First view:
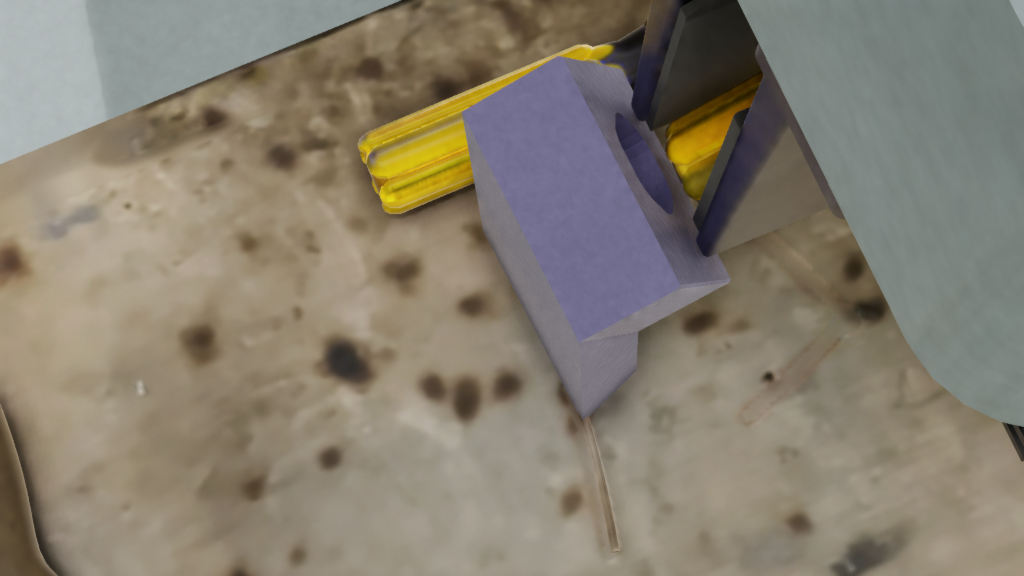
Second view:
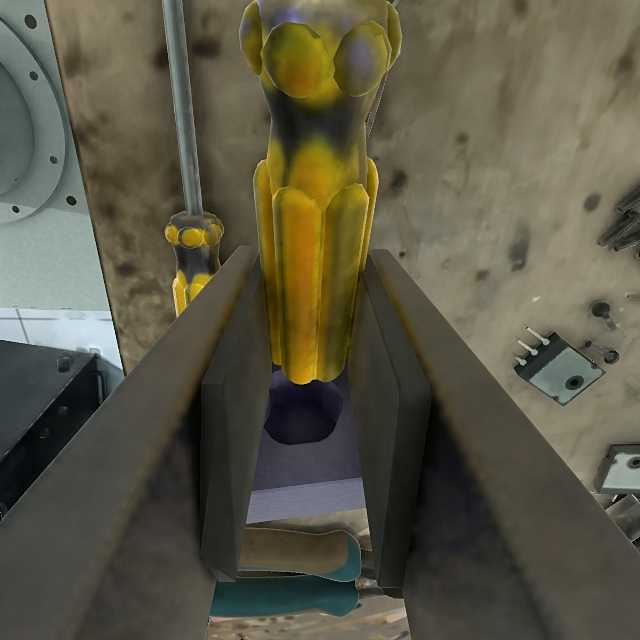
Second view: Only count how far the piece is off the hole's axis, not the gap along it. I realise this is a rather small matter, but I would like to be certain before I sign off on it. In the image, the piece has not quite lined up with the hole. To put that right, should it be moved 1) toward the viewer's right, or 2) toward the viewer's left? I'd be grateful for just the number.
2
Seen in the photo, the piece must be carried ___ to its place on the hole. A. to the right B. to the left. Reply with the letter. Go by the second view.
B
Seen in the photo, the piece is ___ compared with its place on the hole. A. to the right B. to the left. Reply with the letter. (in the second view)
A
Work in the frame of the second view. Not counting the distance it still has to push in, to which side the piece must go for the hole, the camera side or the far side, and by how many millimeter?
To the camera side, 10 mm.
